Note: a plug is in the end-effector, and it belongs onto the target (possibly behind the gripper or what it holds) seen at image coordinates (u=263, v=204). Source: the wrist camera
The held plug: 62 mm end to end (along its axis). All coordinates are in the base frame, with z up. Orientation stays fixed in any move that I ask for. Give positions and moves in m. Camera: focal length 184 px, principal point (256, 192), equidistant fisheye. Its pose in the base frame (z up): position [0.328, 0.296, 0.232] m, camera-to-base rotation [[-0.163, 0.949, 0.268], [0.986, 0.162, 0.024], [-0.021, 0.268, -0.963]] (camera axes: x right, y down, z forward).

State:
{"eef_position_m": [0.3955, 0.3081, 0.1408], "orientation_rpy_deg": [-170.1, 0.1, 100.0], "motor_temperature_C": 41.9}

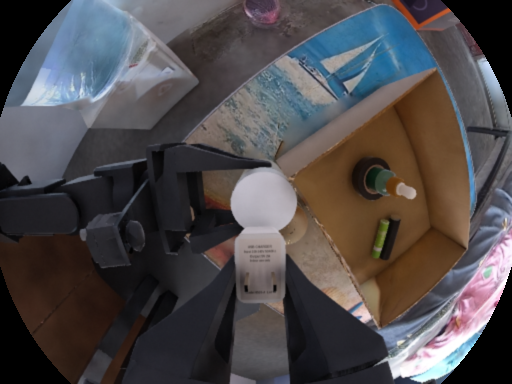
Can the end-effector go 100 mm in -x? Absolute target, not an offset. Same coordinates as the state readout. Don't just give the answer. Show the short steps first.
Now at [0.3955, 0.3081, 0.1408]
Move by [-0.1000, 0.0000, 0.0000]
x: 0.3955 - 0.1000 = 0.2955
y: 0.3081 + 0.0000 = 0.3081
z: 0.1408 + 0.0000 = 0.1408
So: [0.2955, 0.3081, 0.1408]
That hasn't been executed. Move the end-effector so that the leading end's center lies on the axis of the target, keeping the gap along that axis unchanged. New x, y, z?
[0.3615, 0.3050, 0.1408]
